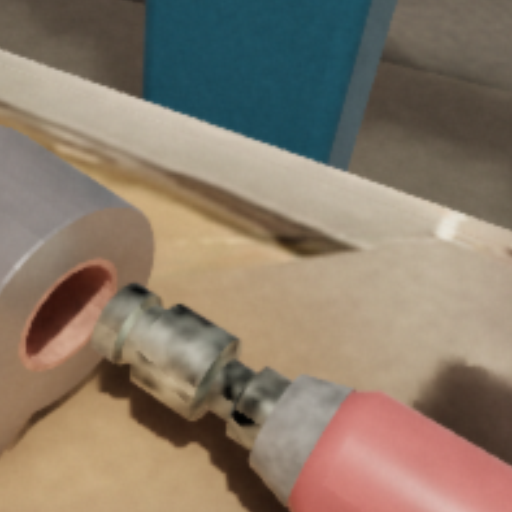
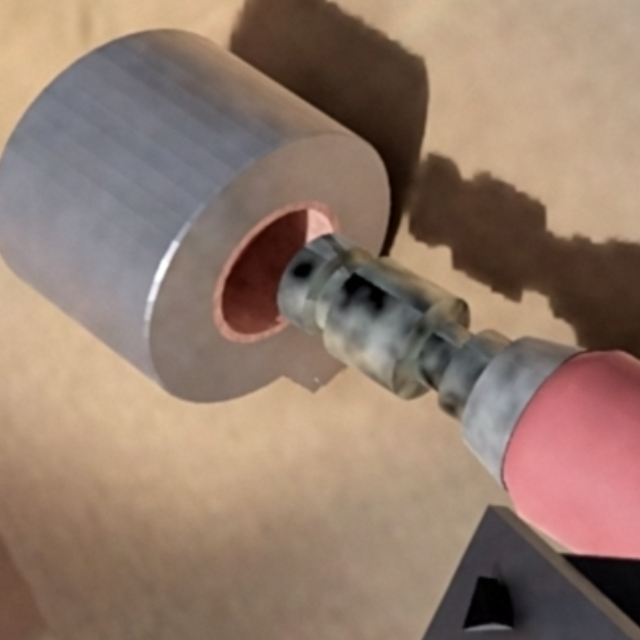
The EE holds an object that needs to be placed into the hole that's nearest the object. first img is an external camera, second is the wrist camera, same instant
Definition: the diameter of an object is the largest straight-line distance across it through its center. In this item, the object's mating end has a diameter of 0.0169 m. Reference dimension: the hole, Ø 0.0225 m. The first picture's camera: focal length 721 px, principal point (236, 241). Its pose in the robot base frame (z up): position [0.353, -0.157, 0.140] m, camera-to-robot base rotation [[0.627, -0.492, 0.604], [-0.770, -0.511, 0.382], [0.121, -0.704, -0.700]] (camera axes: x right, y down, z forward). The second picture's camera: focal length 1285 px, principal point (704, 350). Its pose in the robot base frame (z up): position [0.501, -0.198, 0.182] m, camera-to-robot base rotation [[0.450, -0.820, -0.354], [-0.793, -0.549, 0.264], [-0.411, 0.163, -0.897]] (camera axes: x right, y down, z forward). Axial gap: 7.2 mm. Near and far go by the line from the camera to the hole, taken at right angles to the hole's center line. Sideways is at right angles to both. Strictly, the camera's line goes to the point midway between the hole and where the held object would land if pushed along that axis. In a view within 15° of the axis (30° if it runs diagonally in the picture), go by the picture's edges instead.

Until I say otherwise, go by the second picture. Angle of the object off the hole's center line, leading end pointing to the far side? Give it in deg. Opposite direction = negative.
2
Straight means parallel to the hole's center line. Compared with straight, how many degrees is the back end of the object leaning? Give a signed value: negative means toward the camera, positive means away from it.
-2°
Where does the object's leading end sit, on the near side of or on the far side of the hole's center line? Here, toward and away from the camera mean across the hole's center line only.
Near side
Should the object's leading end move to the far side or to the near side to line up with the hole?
Far side
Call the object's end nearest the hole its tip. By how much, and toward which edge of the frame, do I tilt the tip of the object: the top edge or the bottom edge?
3° toward the top edge
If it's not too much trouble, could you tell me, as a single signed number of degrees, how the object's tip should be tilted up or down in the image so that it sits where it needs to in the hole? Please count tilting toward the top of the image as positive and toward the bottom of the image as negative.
+3°
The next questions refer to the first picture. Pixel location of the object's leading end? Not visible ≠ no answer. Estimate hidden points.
(113, 314)
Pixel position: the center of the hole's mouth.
(71, 315)
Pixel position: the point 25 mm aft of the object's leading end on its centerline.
(220, 382)
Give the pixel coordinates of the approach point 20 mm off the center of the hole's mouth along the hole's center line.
(148, 373)
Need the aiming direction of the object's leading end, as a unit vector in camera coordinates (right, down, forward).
[-0.83, -0.46, 0.32]
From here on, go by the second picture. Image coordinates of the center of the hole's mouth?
(279, 272)
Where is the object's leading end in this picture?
(310, 274)
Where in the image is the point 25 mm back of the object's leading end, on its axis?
(437, 352)
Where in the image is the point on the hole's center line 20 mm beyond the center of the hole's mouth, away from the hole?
(374, 339)
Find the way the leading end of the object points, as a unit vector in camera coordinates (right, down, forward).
[-0.83, -0.47, 0.30]
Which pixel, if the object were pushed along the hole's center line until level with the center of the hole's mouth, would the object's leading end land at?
(276, 250)
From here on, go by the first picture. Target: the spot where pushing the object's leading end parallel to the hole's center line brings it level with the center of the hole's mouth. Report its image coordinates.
(87, 294)
